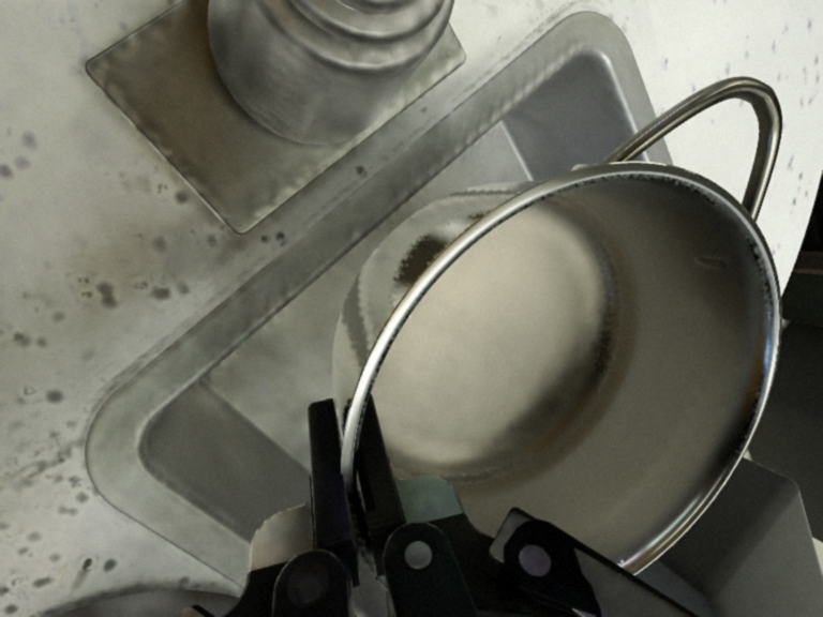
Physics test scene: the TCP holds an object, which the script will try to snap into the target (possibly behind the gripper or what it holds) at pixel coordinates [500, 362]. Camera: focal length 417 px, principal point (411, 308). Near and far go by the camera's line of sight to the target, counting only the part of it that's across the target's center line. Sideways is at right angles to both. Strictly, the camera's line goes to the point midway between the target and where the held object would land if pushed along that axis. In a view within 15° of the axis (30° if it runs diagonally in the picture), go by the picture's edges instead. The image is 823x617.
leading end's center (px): (482, 341)
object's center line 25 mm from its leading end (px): (517, 369)
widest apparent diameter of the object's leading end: 273 px
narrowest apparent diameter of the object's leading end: 226 px
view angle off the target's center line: 40.2°
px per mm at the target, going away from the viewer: 1.8
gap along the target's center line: 8.3 mm
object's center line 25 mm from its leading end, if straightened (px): (524, 360)
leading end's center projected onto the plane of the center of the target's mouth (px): (471, 336)
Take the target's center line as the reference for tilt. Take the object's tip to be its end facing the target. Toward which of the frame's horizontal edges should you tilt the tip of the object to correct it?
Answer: Toward the bottom edge
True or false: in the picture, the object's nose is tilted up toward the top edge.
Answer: True
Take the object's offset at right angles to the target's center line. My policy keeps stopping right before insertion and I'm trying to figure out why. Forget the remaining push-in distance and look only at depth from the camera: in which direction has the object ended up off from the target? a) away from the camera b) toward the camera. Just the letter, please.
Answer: b
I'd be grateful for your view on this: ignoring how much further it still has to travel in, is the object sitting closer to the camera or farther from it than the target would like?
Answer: closer
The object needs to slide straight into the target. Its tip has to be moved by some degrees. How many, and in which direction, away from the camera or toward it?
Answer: 1.9 degrees, toward the camera.
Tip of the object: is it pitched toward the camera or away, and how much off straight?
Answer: Away, 1.9°
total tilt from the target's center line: 8.3°
